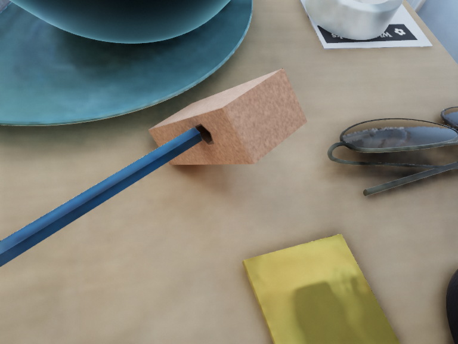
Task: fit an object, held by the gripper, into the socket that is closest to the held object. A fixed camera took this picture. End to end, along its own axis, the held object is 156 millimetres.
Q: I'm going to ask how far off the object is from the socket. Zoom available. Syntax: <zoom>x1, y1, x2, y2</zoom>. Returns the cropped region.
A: <zoom>130, 100, 230, 200</zoom>
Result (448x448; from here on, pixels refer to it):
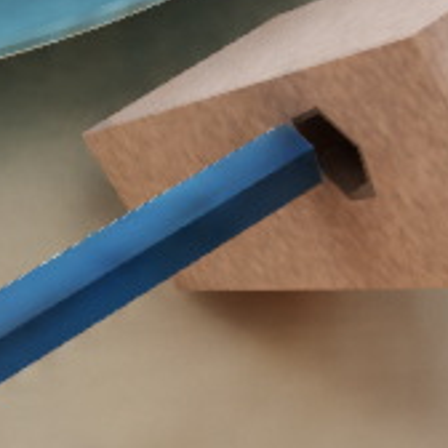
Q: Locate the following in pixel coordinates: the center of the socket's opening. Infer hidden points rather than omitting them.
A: x=334, y=154
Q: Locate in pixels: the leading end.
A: x=298, y=152
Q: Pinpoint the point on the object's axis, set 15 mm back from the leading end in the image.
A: x=167, y=231
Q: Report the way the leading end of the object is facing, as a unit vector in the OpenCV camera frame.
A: [0.71, -0.51, 0.49]
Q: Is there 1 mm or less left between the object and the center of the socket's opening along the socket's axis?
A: Yes
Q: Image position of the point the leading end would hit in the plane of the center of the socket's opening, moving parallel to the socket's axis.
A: x=302, y=149
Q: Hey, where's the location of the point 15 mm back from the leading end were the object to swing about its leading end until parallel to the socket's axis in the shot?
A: x=167, y=238
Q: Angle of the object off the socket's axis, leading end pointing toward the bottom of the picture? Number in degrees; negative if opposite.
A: +2
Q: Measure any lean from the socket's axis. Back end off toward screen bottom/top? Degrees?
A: Toward screen top, 2°
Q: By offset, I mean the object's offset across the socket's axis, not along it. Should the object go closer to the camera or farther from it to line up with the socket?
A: Closer
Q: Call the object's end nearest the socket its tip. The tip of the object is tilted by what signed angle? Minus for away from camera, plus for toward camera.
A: -4°
